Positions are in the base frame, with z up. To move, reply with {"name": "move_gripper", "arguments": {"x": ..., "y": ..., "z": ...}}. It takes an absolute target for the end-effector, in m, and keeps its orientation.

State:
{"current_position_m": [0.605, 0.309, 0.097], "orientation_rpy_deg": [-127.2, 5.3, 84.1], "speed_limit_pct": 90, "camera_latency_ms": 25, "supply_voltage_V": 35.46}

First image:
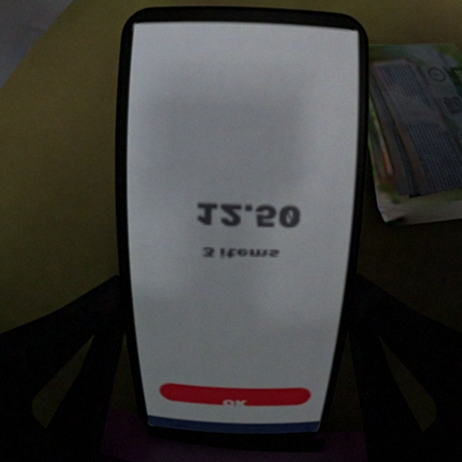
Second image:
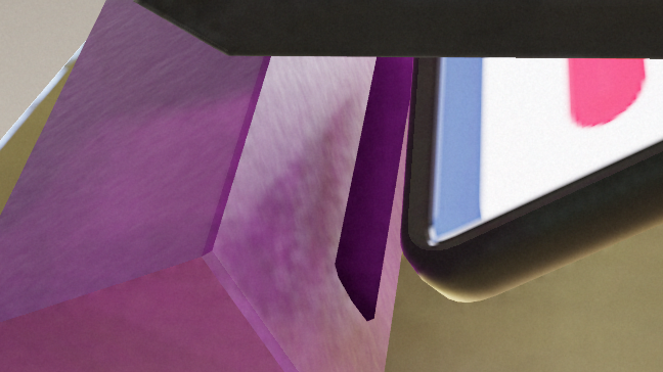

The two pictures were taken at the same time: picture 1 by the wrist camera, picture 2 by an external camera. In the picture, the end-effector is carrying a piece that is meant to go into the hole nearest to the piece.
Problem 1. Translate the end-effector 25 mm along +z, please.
{"name": "move_gripper", "arguments": {"x": 0.605, "y": 0.309, "z": 0.122}}
